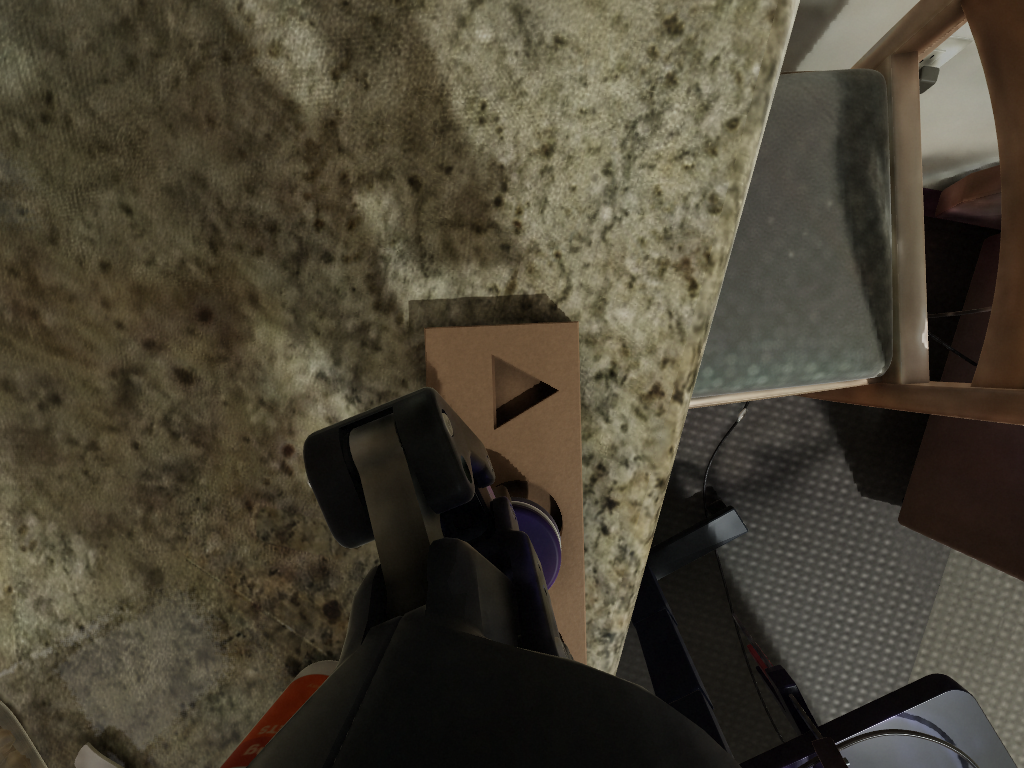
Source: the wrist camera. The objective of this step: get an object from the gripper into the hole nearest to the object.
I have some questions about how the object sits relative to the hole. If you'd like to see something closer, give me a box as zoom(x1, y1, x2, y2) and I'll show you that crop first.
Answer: zoom(410, 410, 590, 590)
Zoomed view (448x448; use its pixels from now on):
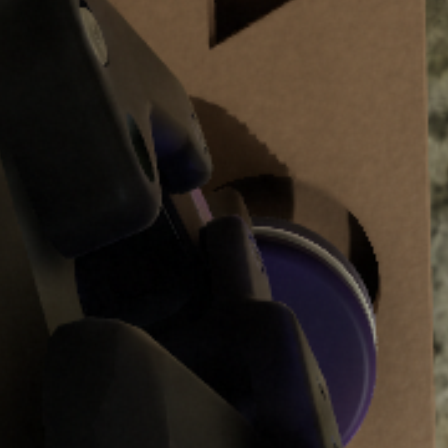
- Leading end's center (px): (259, 329)
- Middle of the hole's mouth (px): (270, 283)
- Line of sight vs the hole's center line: 22°
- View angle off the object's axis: 23°
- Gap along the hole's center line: 14.2 mm
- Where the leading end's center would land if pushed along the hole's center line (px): (267, 297)
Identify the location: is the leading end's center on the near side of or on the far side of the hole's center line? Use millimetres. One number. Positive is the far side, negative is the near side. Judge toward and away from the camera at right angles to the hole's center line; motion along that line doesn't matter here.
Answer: 2.9
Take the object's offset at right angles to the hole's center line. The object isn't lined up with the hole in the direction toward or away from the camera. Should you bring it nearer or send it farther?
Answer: Nearer
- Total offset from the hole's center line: 2.9 mm
